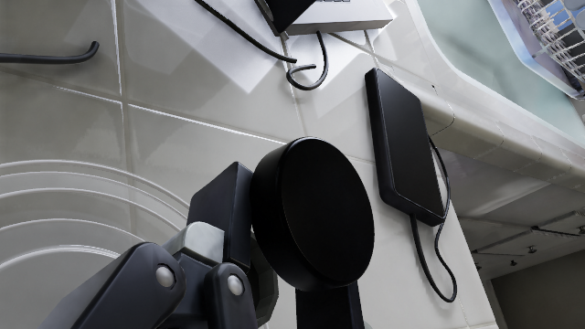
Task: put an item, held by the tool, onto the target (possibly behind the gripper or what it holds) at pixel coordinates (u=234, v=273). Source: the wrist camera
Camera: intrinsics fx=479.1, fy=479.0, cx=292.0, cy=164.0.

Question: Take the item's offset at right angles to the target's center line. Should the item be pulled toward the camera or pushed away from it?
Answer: pulled

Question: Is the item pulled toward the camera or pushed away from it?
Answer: pushed

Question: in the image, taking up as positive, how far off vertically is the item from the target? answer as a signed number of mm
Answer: +5.6 mm

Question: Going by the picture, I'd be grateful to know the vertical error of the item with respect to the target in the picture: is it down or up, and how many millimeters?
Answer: Up, 5.6 mm

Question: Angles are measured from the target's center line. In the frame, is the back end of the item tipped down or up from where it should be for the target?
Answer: down

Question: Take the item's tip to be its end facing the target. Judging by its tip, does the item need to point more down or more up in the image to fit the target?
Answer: down

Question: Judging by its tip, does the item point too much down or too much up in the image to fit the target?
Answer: up
